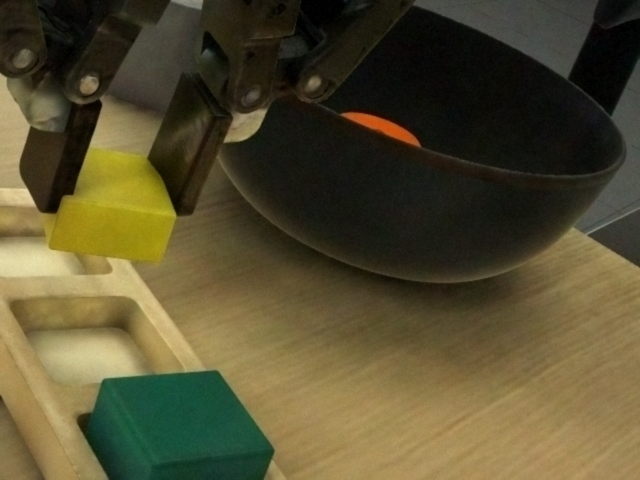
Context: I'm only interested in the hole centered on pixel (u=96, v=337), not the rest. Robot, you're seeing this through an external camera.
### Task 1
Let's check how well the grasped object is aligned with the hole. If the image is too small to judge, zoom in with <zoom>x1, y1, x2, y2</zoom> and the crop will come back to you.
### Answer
<zoom>0, 100, 360, 460</zoom>
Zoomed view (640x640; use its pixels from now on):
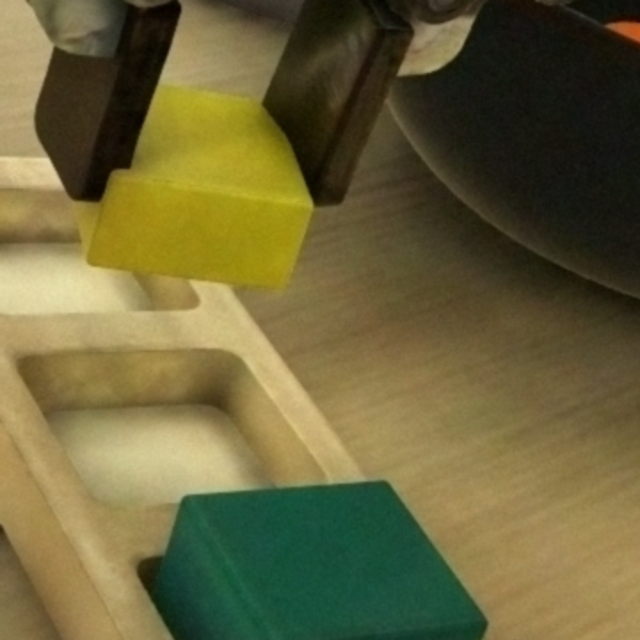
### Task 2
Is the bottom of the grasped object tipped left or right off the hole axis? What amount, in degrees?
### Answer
left, 1 degree
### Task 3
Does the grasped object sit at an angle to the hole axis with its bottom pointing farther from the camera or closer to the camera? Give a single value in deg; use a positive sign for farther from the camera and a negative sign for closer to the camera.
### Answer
1
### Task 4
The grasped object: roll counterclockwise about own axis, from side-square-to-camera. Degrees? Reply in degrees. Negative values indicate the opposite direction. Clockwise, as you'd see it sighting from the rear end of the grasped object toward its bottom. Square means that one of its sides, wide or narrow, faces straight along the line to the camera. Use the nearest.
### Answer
17
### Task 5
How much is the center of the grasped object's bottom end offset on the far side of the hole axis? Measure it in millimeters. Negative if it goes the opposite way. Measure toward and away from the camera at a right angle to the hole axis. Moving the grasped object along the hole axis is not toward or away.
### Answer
19
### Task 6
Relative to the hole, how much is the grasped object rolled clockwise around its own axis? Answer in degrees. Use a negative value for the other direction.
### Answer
13
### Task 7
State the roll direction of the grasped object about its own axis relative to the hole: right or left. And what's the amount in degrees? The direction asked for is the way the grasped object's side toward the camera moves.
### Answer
left, 13 degrees
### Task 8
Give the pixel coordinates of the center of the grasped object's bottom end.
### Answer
(171, 226)
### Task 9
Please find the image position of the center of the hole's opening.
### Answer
(172, 422)
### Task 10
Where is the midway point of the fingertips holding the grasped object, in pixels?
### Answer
(184, 174)
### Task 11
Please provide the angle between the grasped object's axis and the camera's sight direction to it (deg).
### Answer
61 degrees
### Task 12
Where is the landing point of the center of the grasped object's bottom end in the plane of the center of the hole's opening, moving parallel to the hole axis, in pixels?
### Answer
(137, 348)
